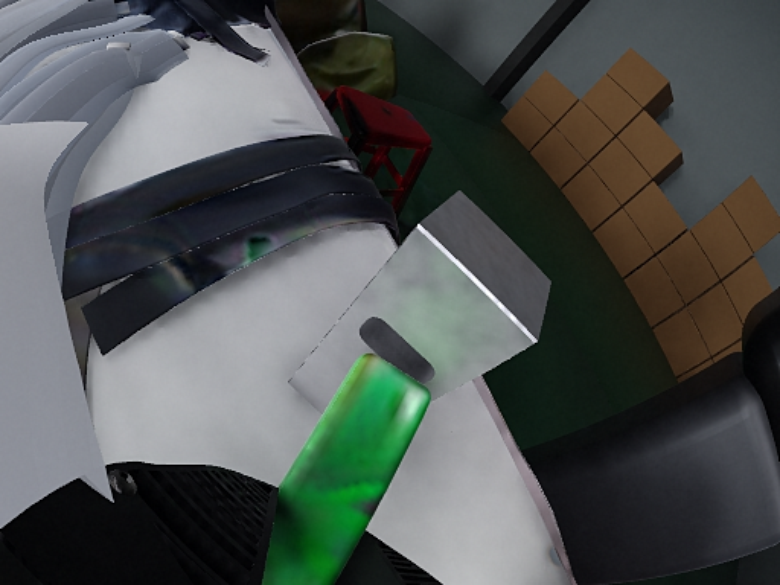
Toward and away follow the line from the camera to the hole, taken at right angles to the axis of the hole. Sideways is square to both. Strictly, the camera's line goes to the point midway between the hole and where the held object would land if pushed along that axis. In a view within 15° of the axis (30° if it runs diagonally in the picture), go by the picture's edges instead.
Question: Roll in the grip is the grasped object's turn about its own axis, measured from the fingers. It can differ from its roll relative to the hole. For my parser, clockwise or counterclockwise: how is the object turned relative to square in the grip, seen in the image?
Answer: counterclockwise
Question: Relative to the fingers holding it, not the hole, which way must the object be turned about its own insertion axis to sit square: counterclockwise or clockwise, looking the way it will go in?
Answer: Clockwise
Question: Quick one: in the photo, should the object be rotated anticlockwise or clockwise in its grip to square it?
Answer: It should be rotated clockwise in its grip.
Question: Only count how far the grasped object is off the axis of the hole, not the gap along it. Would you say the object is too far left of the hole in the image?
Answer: No
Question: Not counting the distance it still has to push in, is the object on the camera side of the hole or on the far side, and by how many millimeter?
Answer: On the far side, 4.0 mm.
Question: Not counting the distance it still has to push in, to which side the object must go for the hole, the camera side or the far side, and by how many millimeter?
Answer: To the camera side, 4.0 mm.
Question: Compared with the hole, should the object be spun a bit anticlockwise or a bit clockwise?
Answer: clockwise
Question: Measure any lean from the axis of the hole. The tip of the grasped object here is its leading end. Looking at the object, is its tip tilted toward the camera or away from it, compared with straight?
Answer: toward
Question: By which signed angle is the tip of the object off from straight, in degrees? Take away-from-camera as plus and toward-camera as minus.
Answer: -14°
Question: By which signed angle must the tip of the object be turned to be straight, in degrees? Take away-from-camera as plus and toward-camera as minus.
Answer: +14°
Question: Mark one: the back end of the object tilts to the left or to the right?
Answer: right
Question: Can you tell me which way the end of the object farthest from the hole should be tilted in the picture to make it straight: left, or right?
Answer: Left
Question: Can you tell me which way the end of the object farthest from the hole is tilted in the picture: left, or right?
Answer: Right
